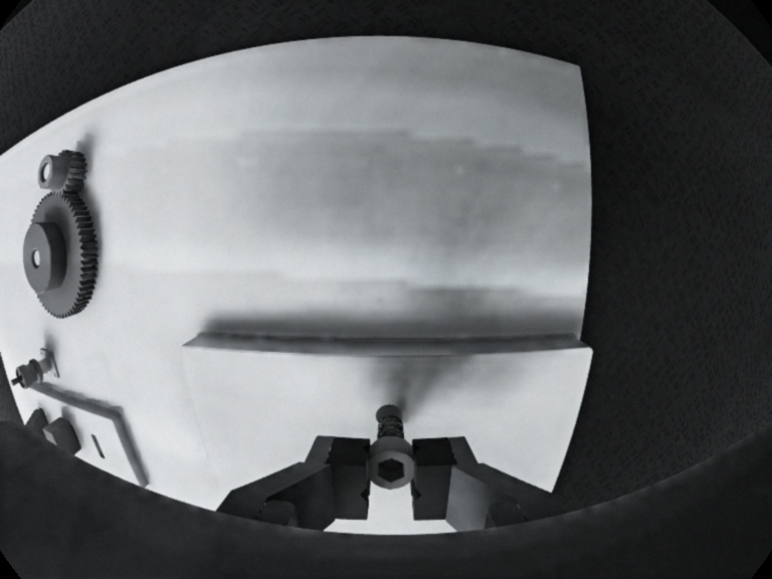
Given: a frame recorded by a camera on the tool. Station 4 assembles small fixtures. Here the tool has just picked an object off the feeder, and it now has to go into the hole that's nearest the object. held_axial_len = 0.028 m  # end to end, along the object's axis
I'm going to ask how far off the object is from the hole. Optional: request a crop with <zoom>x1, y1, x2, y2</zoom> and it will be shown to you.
<zoom>310, 380, 430, 500</zoom>
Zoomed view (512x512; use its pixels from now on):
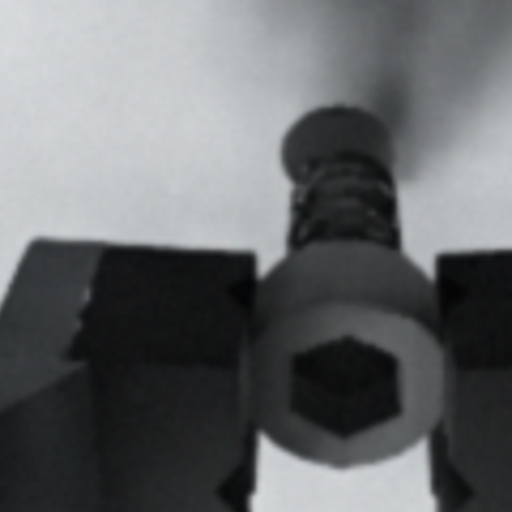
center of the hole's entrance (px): [338, 154]
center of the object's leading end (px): [343, 194]
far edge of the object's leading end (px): [345, 240]
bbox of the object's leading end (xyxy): [290, 146, 397, 240]
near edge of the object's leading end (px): [342, 146]
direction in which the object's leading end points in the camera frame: [0.01, -0.02, 1.00]
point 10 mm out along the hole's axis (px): [341, 227]
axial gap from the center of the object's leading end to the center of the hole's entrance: 2.4 mm
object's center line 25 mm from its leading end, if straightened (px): [352, 409]
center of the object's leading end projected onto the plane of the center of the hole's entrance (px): [343, 177]

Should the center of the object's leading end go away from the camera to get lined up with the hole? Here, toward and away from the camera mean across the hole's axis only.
no

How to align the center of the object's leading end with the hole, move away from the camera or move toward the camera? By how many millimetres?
toward, 2.3 mm

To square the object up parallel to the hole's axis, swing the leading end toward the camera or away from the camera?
toward

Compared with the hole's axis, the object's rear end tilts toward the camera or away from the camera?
toward

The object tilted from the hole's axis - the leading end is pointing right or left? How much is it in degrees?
right, 1°

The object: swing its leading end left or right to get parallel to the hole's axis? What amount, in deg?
left, 1°
